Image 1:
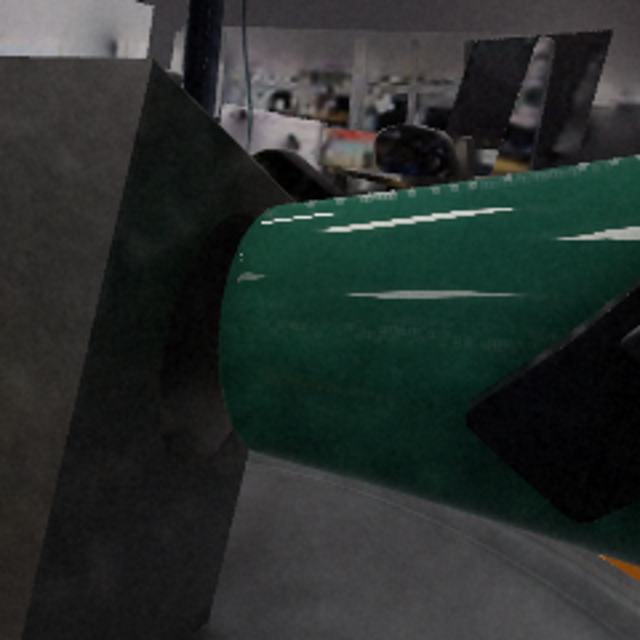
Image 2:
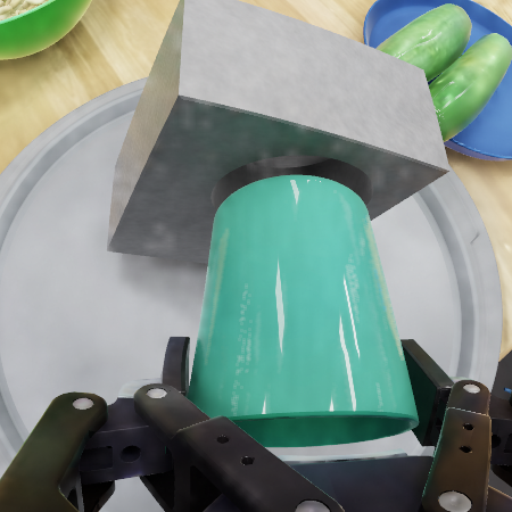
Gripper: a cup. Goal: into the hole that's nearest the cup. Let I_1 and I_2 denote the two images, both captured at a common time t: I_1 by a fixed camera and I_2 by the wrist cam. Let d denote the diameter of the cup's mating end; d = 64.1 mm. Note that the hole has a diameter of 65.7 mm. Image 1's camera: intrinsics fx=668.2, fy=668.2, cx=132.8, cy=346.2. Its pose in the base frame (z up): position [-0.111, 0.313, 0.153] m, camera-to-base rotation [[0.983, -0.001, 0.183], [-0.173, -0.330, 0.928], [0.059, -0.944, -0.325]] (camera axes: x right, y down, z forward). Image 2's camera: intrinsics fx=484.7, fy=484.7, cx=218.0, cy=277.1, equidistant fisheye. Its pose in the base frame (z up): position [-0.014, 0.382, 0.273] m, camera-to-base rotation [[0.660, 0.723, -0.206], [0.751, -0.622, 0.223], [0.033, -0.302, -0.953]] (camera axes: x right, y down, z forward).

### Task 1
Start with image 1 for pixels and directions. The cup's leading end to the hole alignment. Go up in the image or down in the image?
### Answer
Down
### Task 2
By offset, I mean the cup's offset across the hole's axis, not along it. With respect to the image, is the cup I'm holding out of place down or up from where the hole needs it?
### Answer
up
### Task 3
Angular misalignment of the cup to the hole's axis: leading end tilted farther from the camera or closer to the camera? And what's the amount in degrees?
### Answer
4° farther
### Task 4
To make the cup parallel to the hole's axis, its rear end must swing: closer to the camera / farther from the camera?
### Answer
Farther
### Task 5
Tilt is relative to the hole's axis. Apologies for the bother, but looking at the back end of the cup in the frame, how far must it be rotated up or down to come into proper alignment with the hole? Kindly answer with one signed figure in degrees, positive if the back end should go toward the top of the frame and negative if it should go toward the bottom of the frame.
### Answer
-6°
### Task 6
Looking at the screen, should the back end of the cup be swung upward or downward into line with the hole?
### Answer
downward
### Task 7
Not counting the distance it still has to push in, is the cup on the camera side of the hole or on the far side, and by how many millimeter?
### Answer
On the camera side, 4.2 mm.
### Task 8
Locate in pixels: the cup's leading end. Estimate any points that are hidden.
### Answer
[263, 326]
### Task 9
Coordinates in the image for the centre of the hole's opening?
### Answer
[222, 342]
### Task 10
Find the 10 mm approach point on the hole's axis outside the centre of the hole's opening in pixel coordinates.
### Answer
[259, 351]
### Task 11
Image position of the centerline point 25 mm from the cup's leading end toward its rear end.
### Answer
[370, 336]
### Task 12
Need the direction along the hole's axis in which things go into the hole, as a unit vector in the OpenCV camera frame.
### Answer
[-0.85, -0.22, 0.48]
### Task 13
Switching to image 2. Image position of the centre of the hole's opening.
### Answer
[292, 198]
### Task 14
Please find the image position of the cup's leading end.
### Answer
[292, 215]
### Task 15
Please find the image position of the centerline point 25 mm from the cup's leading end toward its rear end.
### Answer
[295, 274]
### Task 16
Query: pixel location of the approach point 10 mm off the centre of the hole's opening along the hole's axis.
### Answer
[294, 220]
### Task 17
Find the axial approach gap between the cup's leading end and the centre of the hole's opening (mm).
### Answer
11.0
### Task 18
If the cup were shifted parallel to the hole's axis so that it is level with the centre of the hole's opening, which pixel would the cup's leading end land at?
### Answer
[290, 189]
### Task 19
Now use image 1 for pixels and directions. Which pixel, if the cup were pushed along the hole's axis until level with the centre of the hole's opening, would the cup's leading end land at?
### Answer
[222, 317]
